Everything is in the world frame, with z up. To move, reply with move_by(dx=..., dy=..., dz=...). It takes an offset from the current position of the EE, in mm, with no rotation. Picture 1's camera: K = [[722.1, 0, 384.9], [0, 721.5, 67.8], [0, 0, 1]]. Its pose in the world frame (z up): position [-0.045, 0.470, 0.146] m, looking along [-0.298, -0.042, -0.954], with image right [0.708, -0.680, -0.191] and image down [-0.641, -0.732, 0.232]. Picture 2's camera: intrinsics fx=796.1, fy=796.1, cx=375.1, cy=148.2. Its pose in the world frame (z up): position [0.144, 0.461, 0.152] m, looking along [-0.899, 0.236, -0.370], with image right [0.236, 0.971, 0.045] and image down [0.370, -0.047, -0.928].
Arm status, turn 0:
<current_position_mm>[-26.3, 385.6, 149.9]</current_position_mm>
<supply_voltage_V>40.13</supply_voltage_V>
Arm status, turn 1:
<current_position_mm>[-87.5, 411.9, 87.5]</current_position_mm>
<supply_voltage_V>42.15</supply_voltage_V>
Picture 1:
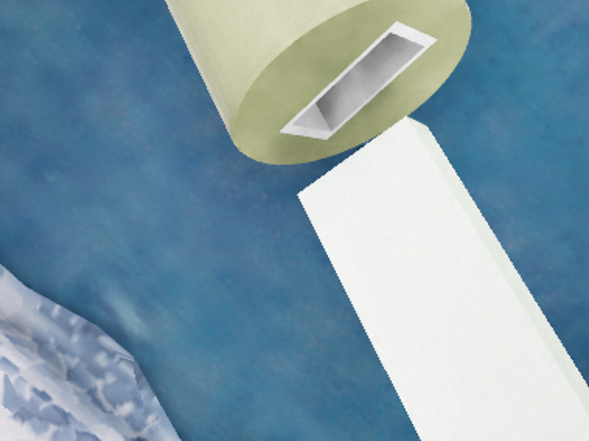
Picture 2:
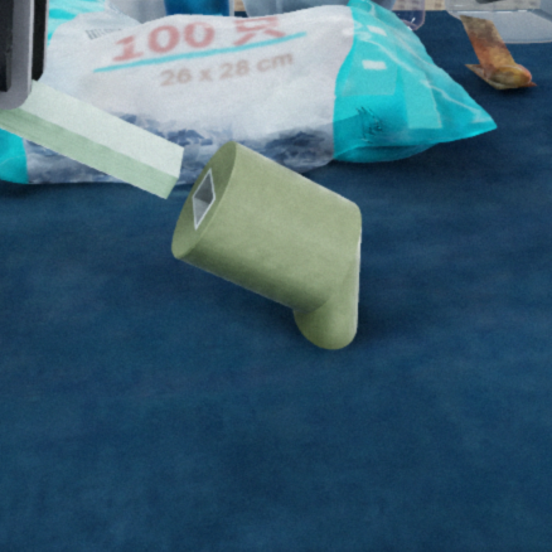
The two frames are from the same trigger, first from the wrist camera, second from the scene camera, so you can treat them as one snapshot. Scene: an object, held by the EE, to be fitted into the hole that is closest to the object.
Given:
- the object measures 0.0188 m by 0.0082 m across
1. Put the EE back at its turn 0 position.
move_by(dx=61.2, dy=-26.3, dz=62.4)

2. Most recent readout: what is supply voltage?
42.15 V
